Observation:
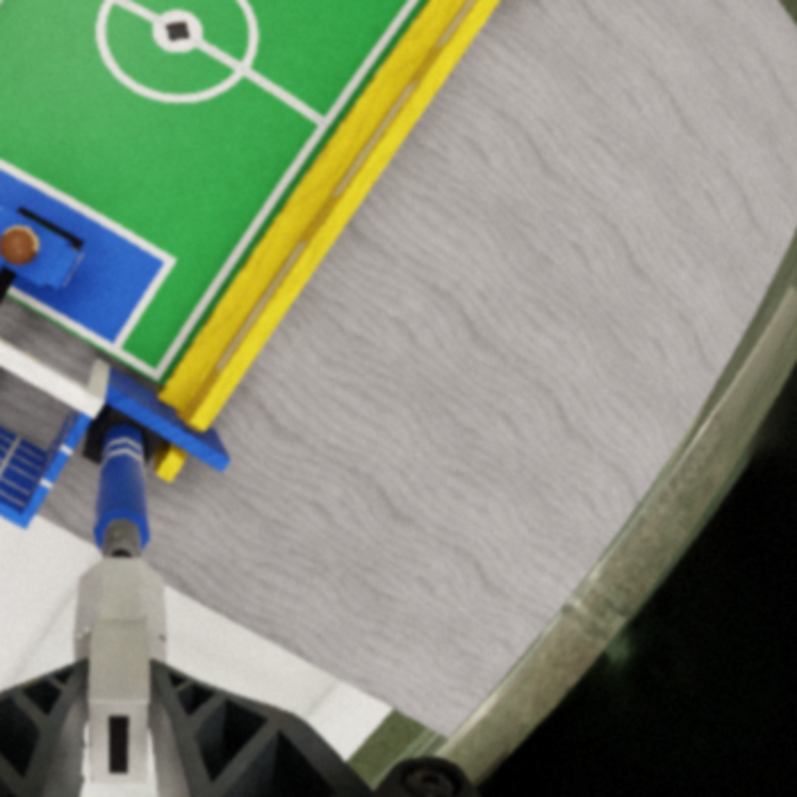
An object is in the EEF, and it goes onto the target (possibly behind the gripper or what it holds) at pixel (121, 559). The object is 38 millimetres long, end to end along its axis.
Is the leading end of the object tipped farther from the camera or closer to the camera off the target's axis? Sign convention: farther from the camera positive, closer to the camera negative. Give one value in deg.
-10.8
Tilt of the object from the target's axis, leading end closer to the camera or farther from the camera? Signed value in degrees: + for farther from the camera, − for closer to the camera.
-10.8
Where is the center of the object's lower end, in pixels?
[121, 590]
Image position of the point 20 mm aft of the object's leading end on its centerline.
[120, 663]
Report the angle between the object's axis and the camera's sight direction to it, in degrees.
38.2
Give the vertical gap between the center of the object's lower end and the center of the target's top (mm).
13
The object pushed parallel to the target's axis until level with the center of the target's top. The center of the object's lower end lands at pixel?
[121, 562]
